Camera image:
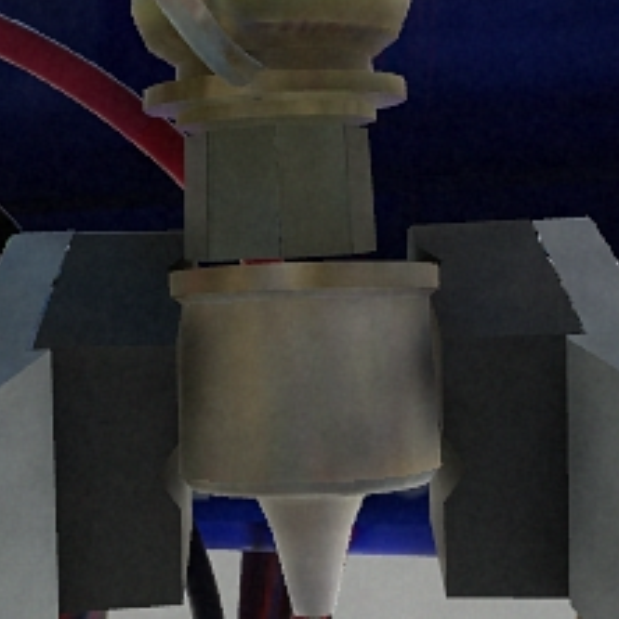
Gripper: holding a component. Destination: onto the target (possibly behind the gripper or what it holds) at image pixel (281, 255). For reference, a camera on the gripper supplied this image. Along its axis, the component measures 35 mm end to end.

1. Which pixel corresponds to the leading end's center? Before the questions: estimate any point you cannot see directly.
(303, 270)
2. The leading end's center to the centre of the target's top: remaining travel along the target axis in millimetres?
1.1 mm
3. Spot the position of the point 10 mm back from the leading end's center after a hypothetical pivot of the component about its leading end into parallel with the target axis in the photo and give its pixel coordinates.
(311, 434)
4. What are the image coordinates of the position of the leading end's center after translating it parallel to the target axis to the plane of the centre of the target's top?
(302, 253)
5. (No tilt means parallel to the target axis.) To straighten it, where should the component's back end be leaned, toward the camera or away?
It should be leaned away from the camera.
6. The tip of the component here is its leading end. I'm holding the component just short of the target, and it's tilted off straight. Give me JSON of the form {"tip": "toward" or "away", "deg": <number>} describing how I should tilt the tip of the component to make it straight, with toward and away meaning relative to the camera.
{"tip": "toward", "deg": 5.1}
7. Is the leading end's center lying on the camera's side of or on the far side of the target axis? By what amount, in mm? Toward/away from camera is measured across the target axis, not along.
Can't tell exactly from this view: probably between 5.0 mm to the camera's side and 21.0 mm to the far side. I'd look again from closer, or from another side.
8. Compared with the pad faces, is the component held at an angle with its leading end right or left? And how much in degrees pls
0.1° left
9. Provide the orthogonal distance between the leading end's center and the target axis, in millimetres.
2.5
